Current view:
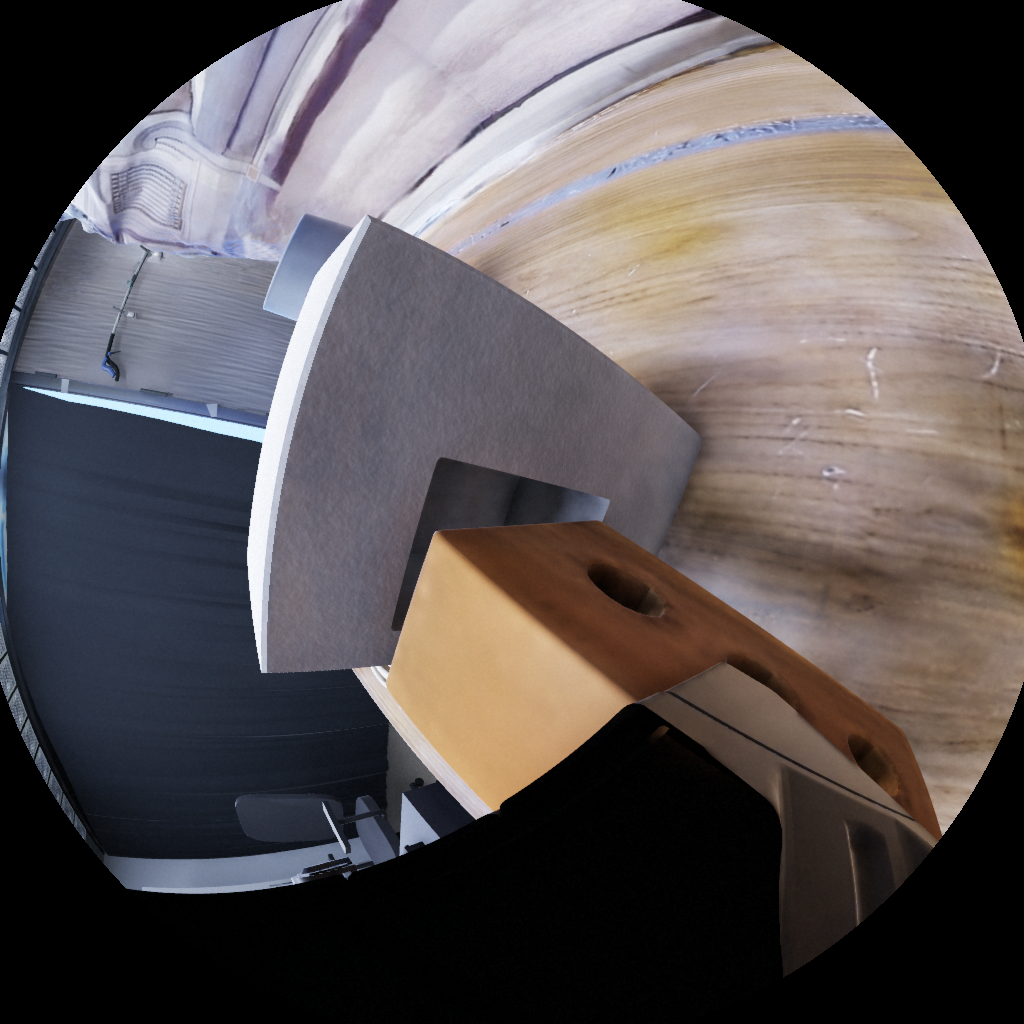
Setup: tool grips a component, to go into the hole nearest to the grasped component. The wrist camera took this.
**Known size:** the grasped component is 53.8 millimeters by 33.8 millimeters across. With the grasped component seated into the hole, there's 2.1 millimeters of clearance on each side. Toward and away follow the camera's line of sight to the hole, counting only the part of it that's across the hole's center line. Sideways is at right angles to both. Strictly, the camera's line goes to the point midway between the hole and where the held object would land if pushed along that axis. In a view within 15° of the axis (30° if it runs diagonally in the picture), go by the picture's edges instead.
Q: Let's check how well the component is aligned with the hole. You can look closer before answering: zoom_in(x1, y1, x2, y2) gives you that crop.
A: zoom_in(170, 210, 730, 770)
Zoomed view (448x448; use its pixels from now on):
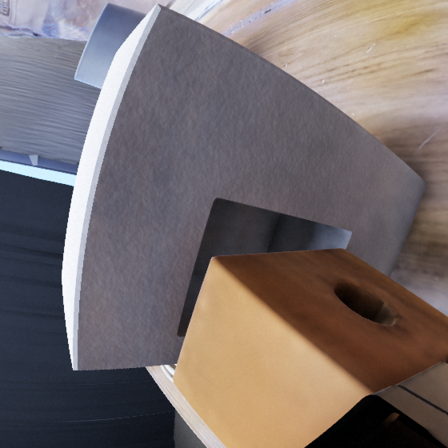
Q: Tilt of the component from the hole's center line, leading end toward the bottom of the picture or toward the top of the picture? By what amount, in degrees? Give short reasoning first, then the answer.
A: Leading end at (269, 305)
30 mm back along its center line: (359, 380)
If it were straight, that would be at (356, 375)
The difference has a component of 3.8 px toward the bottom of the picture
At about 4.59 px/mm, that's 3.8 / 4.59 = 0.8 mm
Its back end leans asin(0.8 / 30) = 2° that way, so its leading end points toward the top of the picture
Answer: up, 2°
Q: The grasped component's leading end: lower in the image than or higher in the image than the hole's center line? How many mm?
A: lower, 7.8 mm
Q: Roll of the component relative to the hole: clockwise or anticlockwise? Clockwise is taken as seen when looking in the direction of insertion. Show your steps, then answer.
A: Across its leading end, its midline runs from (247, 350) to (295, 249)
Matched to the hole, that would run from (245, 351) to (297, 249)
So it's rolled about 3° anticlockwise
Answer: anticlockwise
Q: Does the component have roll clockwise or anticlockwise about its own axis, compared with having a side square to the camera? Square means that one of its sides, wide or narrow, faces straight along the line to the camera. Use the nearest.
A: anticlockwise
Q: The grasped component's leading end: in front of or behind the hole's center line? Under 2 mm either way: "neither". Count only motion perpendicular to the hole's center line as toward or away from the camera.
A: in front
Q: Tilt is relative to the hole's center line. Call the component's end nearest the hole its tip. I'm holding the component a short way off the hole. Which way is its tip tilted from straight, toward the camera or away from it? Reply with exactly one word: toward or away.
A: toward
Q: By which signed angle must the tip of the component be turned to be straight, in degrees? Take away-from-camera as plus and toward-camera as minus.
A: +13°
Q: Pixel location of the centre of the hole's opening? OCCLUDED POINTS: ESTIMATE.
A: (278, 277)
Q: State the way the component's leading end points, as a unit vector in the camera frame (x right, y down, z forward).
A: [-0.69, -0.49, 0.54]
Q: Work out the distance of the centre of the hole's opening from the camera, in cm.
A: 8.9 cm
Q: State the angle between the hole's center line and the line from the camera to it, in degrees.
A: 50°
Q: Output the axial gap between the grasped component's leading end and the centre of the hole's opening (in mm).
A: 9.2 mm
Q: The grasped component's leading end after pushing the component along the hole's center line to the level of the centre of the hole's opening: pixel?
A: (249, 288)
